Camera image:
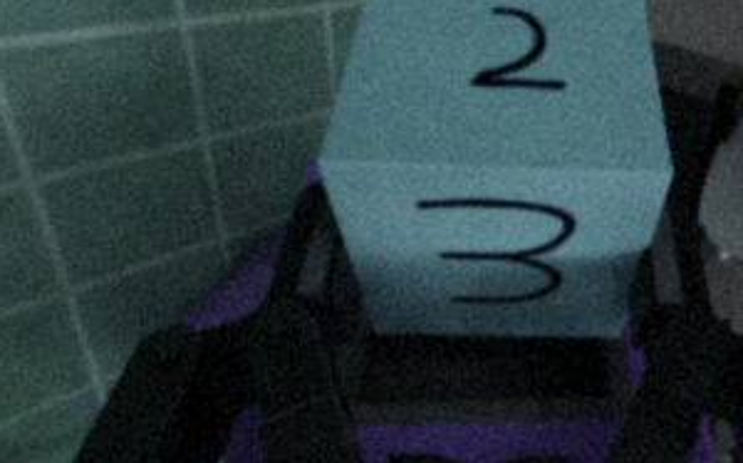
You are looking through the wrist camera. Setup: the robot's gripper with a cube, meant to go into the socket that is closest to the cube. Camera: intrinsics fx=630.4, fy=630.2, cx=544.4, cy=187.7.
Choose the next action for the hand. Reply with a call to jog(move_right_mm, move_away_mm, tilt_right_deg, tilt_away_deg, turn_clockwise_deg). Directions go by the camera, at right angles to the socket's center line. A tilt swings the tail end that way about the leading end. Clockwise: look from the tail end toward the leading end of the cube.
jog(-6.8, -13.8, -1, 2, -2)
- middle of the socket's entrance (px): (482, 277)
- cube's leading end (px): (503, 228)
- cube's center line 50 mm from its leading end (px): (503, 107)
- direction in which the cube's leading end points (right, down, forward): [-0.05, 0.62, 0.78]
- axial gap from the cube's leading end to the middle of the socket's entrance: 4.9 mm
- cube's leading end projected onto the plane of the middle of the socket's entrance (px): (503, 237)
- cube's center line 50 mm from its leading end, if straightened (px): (498, 102)
